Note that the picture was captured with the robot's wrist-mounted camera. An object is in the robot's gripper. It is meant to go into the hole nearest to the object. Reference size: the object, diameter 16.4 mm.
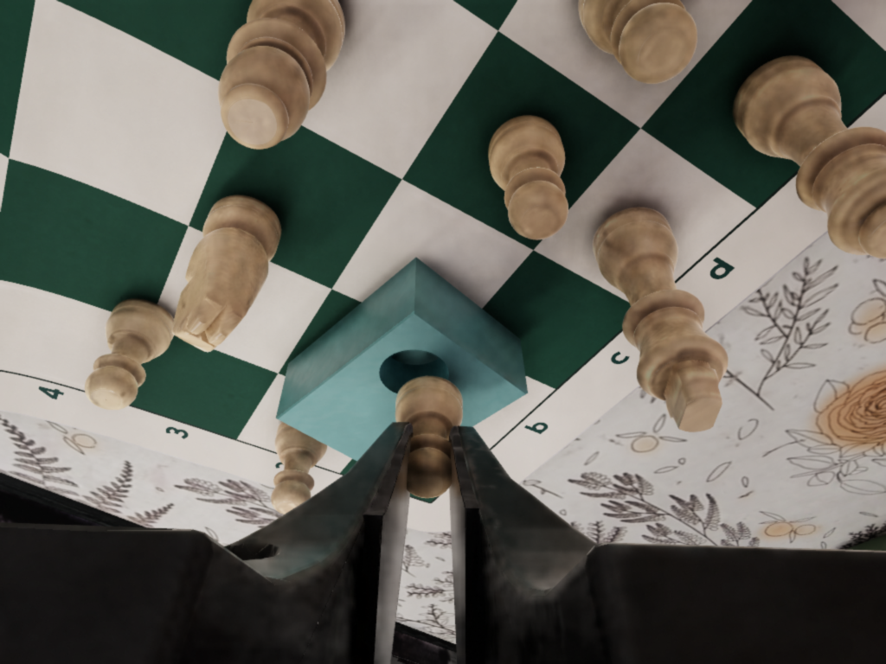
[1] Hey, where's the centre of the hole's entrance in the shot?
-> [414, 374]

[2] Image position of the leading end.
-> [429, 401]

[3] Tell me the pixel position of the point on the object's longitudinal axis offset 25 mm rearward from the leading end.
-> [427, 477]

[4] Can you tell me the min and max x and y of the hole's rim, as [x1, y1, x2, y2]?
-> [379, 349, 448, 397]

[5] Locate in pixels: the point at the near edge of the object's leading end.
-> [430, 374]

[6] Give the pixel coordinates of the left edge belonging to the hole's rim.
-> [379, 373]

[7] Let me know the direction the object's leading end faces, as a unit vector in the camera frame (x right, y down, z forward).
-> [0.00, -0.55, 0.84]

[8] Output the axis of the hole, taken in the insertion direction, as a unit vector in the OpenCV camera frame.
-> [-0.01, -0.69, 0.73]

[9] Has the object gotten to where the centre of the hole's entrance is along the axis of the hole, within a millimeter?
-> No

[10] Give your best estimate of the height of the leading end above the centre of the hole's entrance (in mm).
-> 5 mm

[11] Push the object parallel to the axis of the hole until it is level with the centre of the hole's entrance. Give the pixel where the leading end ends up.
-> [429, 385]

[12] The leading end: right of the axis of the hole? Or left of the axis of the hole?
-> Right

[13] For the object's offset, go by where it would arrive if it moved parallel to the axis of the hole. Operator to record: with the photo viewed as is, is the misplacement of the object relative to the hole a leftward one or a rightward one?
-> Rightward

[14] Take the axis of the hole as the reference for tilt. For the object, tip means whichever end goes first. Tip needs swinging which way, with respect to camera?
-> Toward the camera.

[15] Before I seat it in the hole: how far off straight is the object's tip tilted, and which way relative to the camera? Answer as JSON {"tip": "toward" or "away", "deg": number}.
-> {"tip": "away", "deg": 10}

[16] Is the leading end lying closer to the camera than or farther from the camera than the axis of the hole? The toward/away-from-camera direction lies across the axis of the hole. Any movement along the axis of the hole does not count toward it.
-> Farther

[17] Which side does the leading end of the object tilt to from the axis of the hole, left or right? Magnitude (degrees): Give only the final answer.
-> Right, 1°

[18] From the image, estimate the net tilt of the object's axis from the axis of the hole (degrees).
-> 10°
